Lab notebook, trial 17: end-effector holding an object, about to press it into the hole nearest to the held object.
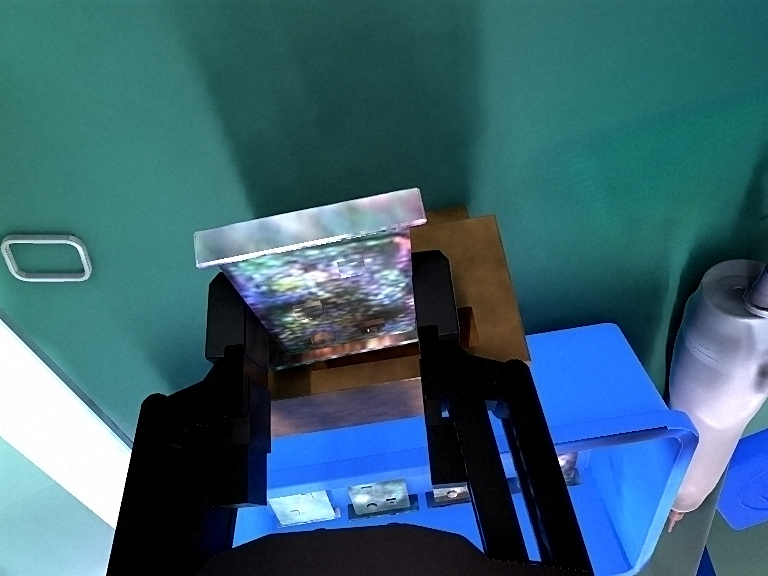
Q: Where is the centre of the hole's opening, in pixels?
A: (392, 338)
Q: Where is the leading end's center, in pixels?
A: (350, 335)
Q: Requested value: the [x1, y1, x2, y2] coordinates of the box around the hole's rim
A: [308, 306, 480, 371]
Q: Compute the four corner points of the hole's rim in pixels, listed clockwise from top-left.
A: (308, 331), (471, 306), (480, 345), (311, 371)
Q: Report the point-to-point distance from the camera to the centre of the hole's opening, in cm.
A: 17.1 cm
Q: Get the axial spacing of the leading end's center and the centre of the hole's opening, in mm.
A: 5 mm
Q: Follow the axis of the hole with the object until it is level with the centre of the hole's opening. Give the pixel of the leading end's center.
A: (353, 342)
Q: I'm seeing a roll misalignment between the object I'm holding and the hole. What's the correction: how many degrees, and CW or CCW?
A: 3° CW
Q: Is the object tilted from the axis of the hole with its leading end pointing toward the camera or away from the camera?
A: away
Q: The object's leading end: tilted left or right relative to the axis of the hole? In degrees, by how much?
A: 0 degrees
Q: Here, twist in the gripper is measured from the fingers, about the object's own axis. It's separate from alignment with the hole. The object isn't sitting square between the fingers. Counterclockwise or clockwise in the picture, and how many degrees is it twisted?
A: Counterclockwise, 7°
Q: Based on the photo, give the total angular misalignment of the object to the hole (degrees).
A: 4 degrees
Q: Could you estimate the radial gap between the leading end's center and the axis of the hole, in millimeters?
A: 11 mm
